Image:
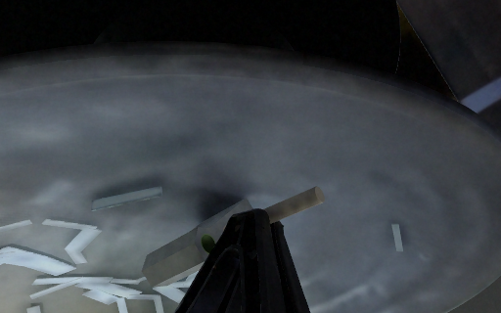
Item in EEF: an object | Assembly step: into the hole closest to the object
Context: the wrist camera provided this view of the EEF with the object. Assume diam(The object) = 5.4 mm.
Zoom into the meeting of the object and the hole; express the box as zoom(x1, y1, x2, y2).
zoom(150, 130, 300, 280)
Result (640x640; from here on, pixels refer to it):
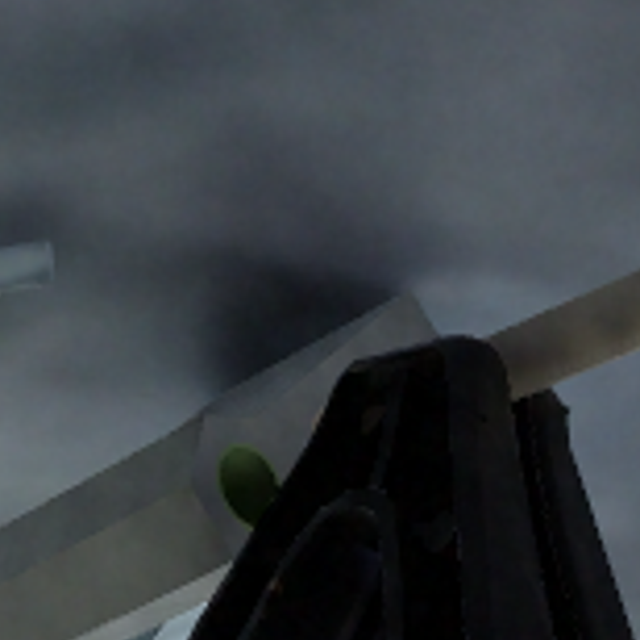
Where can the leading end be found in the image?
[332, 440]
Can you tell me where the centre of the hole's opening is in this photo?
[250, 486]
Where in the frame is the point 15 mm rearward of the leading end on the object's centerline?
[475, 378]
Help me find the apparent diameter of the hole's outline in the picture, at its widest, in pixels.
83 px
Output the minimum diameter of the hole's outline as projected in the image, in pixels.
54 px
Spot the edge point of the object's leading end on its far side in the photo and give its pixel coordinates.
[350, 431]
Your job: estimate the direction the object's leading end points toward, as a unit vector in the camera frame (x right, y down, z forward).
[-0.77, 0.41, 0.49]
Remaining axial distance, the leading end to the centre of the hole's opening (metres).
0.0126 m
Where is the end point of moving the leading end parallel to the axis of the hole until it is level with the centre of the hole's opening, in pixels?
[226, 494]
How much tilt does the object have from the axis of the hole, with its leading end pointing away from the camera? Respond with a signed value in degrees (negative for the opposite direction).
0
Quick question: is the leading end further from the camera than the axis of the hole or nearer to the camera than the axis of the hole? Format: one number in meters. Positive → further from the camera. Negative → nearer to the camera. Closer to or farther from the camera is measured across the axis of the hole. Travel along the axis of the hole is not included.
-0.0032
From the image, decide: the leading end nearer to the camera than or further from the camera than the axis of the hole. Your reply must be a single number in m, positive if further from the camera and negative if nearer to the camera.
-0.0032
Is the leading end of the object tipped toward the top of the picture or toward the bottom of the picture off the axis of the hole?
up
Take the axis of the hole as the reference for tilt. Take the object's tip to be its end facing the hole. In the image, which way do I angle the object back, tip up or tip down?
Tip down
